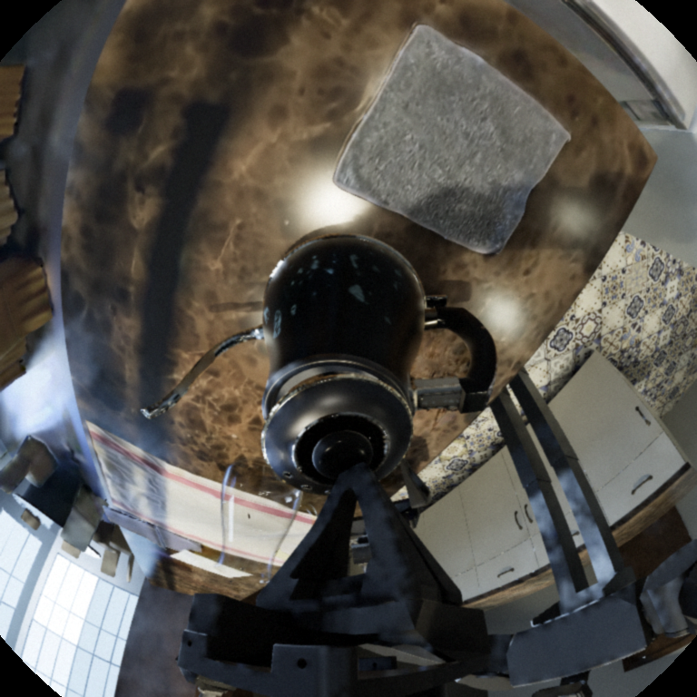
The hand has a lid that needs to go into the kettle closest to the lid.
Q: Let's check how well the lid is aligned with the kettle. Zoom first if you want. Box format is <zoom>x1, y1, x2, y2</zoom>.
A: <zoom>220, 290, 460, 530</zoom>
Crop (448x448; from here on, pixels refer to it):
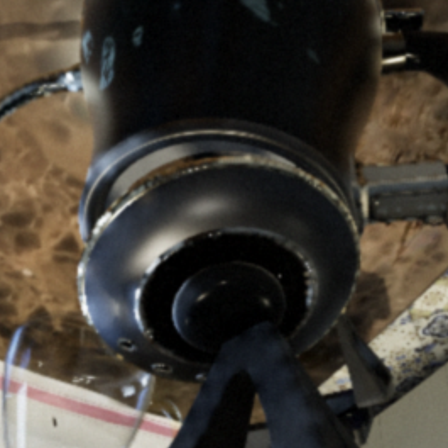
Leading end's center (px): (216, 256)
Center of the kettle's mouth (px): (216, 243)
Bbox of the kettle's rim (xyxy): [88, 138, 346, 319]
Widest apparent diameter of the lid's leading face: 236 px
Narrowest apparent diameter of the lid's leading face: 188 px
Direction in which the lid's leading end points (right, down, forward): [-0.18, -0.38, 0.91]
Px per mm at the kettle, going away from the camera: 2.1
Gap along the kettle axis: 14 mm
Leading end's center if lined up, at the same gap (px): (214, 276)
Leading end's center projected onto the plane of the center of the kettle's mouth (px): (218, 222)
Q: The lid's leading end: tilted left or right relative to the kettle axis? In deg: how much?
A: 11° left
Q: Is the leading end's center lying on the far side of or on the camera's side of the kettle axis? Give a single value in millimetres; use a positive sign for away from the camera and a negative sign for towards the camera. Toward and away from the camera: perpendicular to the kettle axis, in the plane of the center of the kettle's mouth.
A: -10
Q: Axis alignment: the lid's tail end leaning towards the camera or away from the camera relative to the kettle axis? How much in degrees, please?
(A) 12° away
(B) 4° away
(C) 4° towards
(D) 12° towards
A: D
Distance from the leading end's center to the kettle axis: 10 mm
